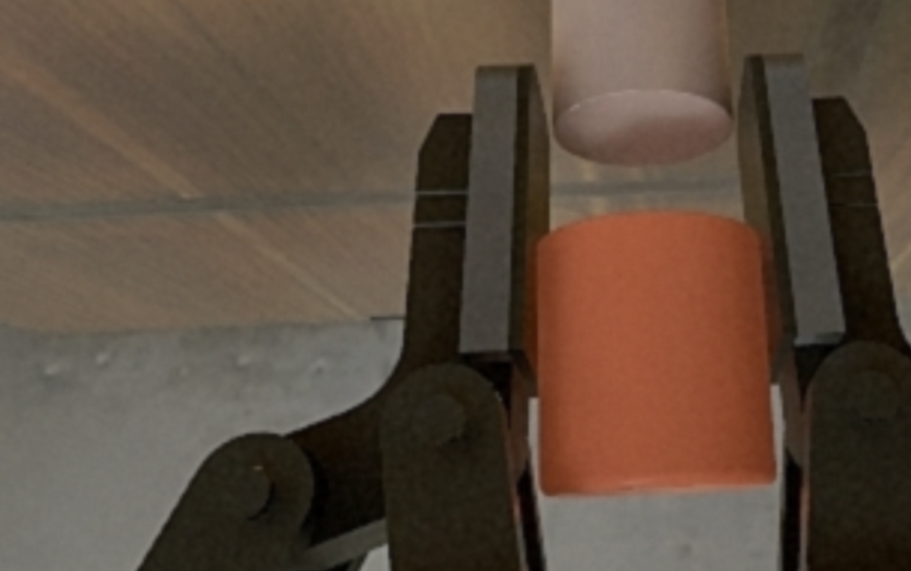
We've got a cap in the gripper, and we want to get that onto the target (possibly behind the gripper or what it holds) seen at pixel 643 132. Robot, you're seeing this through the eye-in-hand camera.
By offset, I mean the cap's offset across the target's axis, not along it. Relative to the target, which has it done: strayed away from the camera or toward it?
toward
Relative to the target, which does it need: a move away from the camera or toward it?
away
